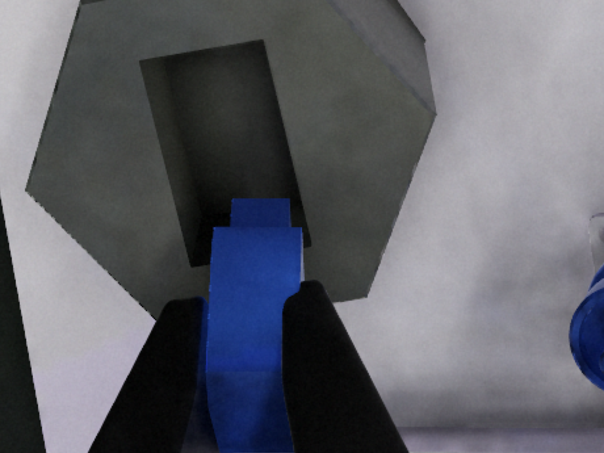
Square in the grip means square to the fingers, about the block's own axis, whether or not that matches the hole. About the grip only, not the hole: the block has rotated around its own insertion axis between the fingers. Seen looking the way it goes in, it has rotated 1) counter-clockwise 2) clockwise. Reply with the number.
2
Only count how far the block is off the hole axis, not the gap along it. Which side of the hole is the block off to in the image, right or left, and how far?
Right, 6.4 mm
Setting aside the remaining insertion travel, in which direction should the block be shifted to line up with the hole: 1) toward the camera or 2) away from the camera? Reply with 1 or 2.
1
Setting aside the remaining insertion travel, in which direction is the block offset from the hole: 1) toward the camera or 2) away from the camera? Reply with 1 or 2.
2
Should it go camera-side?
Yes.
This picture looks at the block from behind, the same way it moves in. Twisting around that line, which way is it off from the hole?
Clockwise.
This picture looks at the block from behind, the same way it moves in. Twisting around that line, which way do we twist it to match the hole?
Counterclockwise.
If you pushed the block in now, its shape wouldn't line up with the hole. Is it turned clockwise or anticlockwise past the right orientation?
It's turned clockwise past it.
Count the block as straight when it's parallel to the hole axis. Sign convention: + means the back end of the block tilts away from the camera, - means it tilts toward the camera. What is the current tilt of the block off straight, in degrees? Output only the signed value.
+6
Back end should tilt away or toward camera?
toward
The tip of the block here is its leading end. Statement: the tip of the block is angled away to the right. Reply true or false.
false
